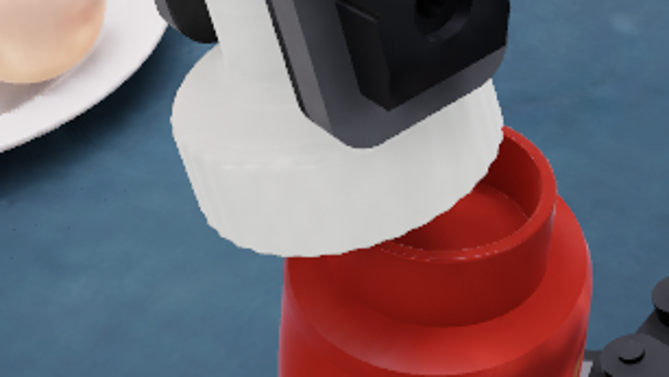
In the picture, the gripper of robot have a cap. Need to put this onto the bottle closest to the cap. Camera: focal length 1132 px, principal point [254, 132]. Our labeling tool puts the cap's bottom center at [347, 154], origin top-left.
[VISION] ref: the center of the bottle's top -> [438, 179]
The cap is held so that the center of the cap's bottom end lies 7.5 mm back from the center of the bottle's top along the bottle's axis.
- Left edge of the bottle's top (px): [322, 177]
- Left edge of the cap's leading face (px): [201, 183]
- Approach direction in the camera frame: [0.07, 0.78, 0.62]
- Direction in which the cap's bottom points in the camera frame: [0.30, 0.81, 0.51]
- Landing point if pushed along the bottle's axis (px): [348, 199]
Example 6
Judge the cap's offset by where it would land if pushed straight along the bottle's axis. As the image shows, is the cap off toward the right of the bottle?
No
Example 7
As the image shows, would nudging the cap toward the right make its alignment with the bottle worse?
No
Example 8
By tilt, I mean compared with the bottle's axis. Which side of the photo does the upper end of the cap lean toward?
The left.
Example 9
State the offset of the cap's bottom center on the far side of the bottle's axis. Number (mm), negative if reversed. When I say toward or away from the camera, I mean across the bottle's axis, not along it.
-4
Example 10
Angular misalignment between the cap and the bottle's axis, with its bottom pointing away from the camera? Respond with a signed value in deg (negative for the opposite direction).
-4
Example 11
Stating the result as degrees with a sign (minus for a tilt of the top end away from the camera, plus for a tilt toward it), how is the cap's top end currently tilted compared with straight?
-4°
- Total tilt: 15 deg
